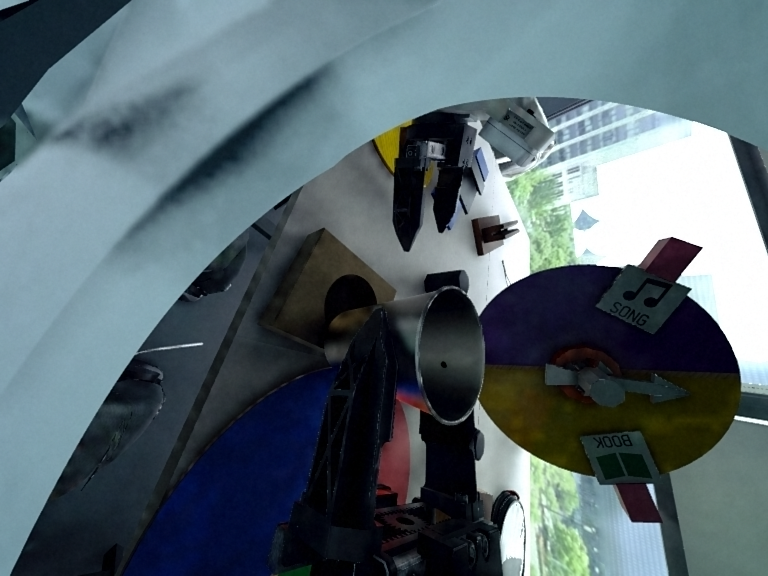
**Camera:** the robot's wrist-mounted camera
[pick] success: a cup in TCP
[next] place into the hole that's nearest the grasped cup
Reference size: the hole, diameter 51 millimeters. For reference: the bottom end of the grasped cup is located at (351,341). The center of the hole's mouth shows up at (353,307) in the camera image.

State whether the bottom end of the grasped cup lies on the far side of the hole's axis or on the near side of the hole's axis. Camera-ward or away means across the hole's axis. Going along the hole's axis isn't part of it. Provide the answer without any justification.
near side
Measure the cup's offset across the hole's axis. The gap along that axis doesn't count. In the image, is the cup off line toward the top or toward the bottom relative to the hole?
Toward the bottom
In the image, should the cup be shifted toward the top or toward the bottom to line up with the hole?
Toward the top
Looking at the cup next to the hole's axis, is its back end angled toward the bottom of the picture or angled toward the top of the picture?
up
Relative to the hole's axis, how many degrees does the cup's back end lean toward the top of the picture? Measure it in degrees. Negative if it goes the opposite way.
2
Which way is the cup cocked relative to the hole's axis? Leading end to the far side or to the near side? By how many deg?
far side, 3°
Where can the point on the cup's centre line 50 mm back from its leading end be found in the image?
(404,346)
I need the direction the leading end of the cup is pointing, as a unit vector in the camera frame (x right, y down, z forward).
[-0.70, 0.11, 0.71]
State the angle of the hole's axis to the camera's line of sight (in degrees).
40°
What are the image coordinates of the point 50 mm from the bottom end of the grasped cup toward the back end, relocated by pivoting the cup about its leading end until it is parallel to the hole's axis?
(407,348)
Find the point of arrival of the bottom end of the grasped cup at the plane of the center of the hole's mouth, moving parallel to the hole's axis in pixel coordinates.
(348,341)
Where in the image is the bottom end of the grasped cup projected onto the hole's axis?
(356,307)
